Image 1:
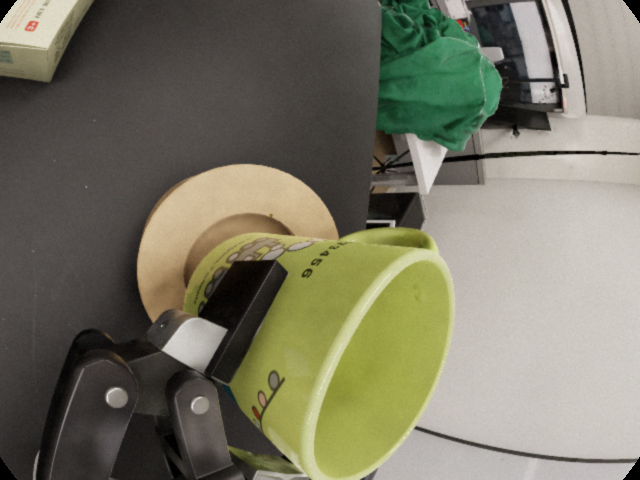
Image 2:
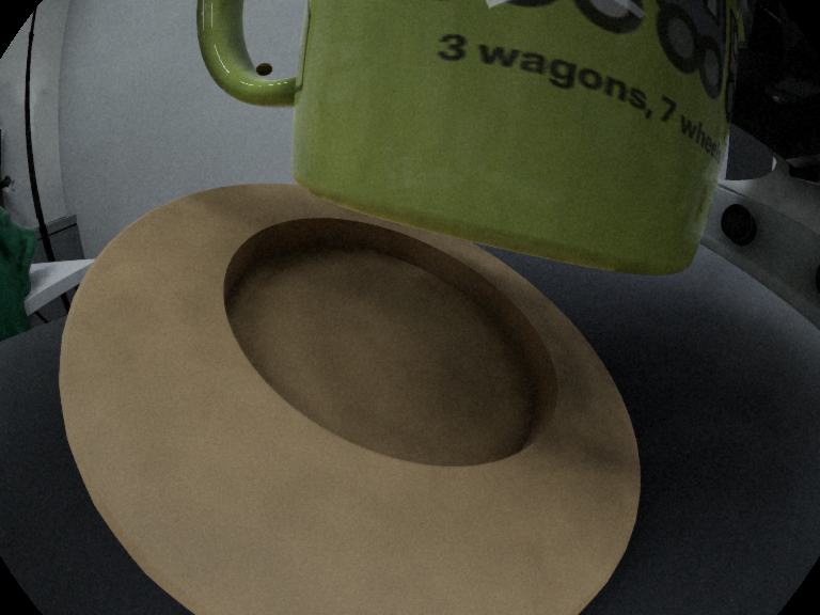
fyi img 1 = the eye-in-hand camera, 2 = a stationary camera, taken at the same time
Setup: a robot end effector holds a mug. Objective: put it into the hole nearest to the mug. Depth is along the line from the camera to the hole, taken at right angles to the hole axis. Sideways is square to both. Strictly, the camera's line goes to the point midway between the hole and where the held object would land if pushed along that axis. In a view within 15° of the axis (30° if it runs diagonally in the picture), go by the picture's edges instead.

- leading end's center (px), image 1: (254, 306)
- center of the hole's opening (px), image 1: (247, 277)
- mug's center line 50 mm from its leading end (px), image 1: (312, 338)
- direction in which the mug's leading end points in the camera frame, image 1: [-0.68, -0.08, 0.73]
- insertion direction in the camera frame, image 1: [-0.47, -0.23, 0.85]
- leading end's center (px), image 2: (496, 192)
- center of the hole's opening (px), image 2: (410, 301)
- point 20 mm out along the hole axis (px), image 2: (446, 229)
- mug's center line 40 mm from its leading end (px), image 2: (524, 19)
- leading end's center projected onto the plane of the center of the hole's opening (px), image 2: (434, 306)
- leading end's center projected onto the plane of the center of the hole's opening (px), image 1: (242, 285)
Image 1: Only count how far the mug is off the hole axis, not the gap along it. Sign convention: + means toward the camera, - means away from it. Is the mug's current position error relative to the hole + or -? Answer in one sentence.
The error is -.
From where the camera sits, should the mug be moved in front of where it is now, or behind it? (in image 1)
in front
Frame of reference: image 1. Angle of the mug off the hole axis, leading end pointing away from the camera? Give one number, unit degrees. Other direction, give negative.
0.2
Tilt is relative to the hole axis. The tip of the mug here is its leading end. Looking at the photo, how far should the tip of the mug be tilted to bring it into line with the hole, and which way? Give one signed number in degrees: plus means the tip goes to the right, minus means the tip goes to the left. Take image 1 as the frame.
16.3°
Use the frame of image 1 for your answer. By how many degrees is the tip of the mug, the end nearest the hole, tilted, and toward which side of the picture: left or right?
16.3° to the left
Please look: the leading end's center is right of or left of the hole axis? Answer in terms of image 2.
right
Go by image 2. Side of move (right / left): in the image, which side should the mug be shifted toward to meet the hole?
Left
